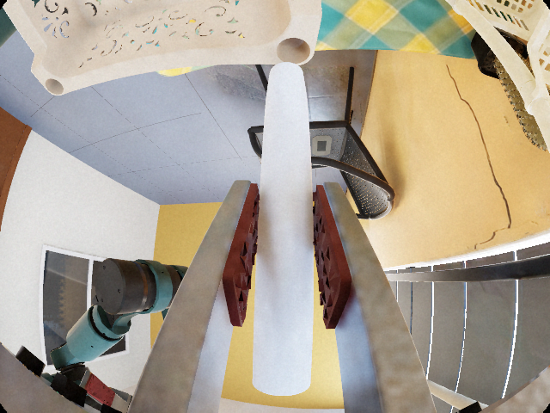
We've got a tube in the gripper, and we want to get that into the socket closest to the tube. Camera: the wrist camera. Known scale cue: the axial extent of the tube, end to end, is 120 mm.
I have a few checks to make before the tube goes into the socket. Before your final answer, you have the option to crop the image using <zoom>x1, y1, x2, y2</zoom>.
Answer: <zoom>190, 20, 360, 190</zoom>
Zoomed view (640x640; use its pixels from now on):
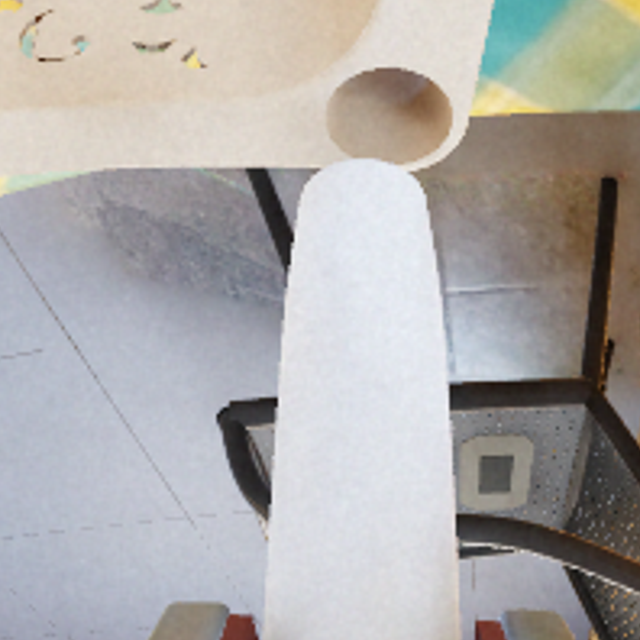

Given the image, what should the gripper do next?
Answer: Move the tube 4 mm to the right and 4 mm toward the viewer. Then guide it straight in.

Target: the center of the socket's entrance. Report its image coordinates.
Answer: (389, 118)

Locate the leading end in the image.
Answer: (363, 204)

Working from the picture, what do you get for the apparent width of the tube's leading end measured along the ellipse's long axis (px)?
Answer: 126 px

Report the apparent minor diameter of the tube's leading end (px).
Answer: 91 px

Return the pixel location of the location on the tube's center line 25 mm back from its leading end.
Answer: (363, 356)

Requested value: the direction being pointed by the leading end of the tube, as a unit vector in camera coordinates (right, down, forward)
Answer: [0.03, -0.95, 0.30]

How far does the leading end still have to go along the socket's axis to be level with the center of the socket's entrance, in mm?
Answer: 14 mm

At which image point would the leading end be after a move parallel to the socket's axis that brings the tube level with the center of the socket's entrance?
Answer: (362, 141)

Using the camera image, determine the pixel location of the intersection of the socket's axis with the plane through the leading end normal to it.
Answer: (392, 180)

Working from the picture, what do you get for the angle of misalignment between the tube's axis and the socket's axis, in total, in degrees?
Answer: 0°
